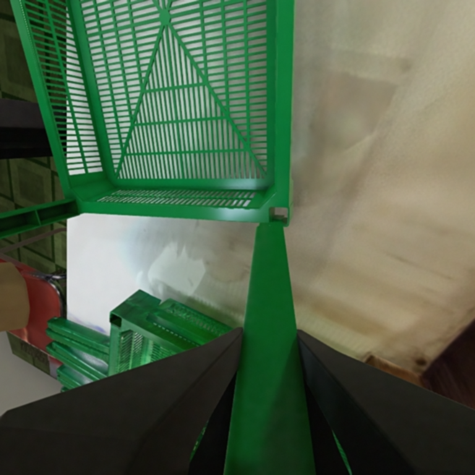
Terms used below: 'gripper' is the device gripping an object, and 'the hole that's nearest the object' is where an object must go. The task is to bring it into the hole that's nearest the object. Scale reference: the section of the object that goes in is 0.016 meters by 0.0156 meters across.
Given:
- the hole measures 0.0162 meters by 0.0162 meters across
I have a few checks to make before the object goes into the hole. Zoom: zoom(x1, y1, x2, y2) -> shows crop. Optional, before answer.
zoom(220, 180, 320, 280)
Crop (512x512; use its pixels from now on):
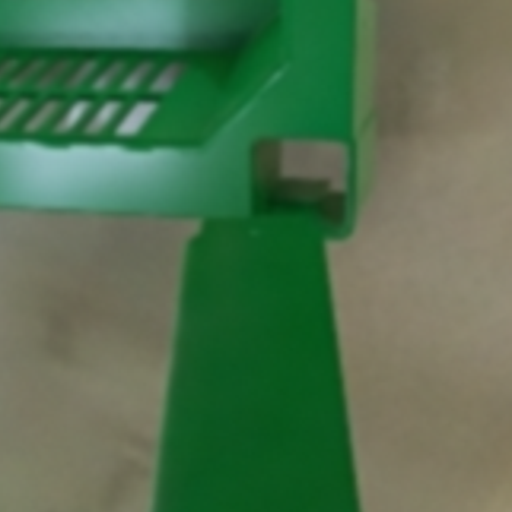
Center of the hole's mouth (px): (298, 186)
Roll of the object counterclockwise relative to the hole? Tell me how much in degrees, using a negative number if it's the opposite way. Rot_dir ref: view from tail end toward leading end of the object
1
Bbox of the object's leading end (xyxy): [199, 214, 307, 313]
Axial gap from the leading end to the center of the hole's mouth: 35.3 mm
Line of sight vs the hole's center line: 18°
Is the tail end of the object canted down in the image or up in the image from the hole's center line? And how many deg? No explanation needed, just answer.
Down, 3°
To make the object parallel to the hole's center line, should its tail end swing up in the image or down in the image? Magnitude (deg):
Up, 3°
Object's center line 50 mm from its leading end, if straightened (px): (161, 404)
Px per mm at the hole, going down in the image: 5.6
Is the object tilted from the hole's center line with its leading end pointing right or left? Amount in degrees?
Left, 12°
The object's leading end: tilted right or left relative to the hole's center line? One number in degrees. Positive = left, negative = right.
12
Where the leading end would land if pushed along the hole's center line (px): (297, 199)
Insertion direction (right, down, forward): [0.32, -0.34, 0.88]
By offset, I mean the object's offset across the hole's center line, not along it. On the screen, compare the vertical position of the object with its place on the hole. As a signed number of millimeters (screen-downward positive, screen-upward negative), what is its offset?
+2.5 mm
